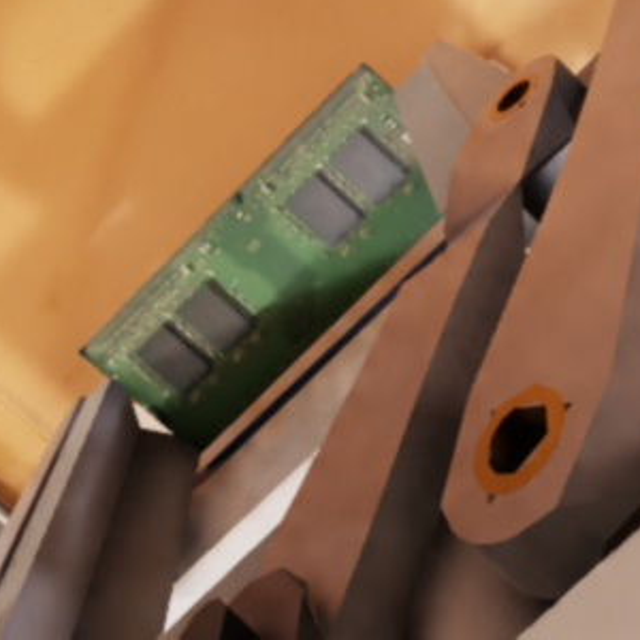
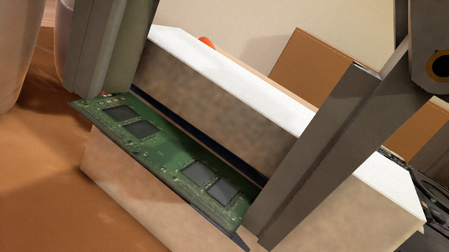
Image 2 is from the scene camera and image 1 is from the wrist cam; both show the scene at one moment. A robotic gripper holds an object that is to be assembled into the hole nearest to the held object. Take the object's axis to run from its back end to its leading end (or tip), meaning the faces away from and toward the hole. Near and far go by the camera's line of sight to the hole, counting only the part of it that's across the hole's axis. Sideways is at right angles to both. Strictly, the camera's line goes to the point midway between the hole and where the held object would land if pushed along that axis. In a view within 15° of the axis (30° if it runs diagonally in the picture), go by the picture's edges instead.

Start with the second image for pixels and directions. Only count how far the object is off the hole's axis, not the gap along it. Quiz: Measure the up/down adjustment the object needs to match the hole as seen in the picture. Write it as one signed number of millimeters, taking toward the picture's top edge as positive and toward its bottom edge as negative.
+2 mm
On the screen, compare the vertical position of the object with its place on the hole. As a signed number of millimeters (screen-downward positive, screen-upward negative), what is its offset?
+2 mm
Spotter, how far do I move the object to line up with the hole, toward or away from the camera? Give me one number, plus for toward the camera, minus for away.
+1 mm
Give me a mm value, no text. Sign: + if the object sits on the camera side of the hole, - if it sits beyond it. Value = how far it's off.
-1
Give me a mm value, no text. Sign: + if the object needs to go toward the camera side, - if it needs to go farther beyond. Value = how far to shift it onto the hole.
1
